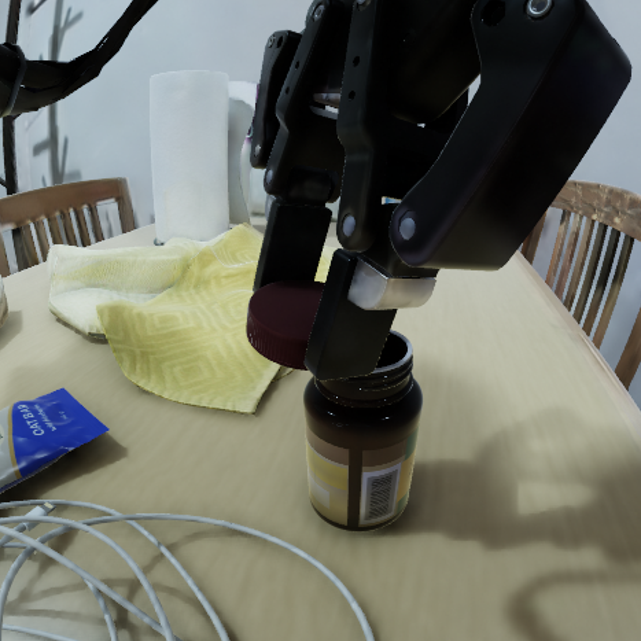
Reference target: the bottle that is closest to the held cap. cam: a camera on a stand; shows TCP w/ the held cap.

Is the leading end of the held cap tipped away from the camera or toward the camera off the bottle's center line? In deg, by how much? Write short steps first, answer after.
If it were straight, the held cap would be seen about 63° from end-on
It's seen about 57° from end-on
Its back end leans 63 - 57 = 6° toward the camera, so its leading end points away from the camera
Final answer: Away, 6°
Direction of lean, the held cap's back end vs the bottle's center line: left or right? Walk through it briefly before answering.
Leading end at [307, 333]
10 mm back along its center line: [310, 307]
If it were straight, that would be at [306, 306]
The difference has a component of 4.1 px right
At about 3.05 px/mm, that's 4.1 / 3.05 = 1.3 mm
Its back end leans asin(1.3 / 10) = 7° that way, so its leading end points left
Final answer: Right
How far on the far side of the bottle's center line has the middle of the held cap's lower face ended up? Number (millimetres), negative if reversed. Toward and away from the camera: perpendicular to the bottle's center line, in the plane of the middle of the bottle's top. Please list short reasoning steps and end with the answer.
Leading end at [307, 333], bottle at [364, 345]
Gap along the axis ≈ 9.5 mm
Pushed straight on, it lands at [308, 357]
Its miss has a component of 11.4 px toward the camera
Scale that way ≈ 1.38 px/mm
Offset = 11.4 / 1.38 = 8.3 mm
Final answer: -8.3
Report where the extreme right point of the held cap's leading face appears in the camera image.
[367, 339]
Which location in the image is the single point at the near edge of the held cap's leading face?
[301, 370]
